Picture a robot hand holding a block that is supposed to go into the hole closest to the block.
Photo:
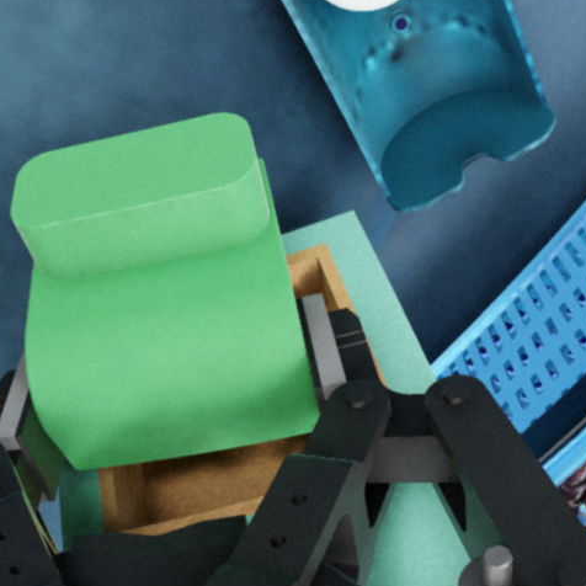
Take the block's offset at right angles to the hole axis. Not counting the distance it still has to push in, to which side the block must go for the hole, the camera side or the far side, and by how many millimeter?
To the camera side, 14.1 mm.
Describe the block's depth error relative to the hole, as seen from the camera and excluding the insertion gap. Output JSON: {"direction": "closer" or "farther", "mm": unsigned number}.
{"direction": "farther", "mm": 14.1}
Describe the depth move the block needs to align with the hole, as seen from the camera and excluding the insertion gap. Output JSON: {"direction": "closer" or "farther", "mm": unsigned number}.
{"direction": "closer", "mm": 14.1}
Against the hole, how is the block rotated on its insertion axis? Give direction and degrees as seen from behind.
Clockwise 6°
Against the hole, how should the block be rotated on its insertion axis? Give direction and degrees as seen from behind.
Anticlockwise 6°
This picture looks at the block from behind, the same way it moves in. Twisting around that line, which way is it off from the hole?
Clockwise.
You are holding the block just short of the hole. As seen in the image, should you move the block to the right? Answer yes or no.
Yes
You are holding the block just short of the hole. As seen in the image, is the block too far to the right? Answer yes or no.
No
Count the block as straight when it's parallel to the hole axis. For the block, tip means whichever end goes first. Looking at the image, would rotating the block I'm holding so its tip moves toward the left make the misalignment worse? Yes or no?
Yes
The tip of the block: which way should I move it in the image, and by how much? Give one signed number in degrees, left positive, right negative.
-2°
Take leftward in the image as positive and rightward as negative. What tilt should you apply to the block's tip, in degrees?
-2°
